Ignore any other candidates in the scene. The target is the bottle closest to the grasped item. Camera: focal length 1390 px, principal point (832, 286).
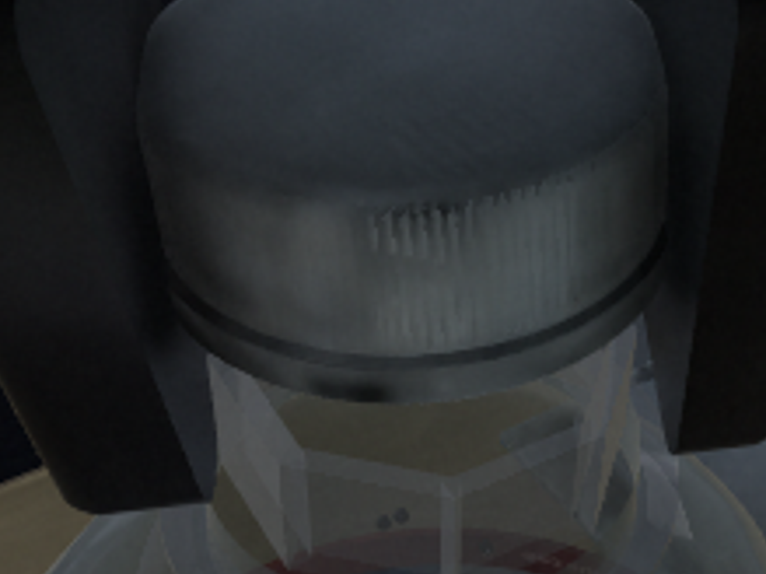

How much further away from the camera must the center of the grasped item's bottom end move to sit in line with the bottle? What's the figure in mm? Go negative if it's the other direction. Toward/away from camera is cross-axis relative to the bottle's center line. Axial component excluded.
-5.4

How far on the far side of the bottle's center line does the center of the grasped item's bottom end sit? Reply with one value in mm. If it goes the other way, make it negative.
5.4
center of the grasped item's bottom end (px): (426, 229)
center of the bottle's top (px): (433, 341)
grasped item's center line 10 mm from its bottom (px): (412, 82)
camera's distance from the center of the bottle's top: 8.2 cm
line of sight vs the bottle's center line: 46.9°
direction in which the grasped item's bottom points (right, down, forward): [-0.11, 0.76, 0.64]
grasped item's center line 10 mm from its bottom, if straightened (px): (427, 82)
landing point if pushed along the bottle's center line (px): (426, 279)
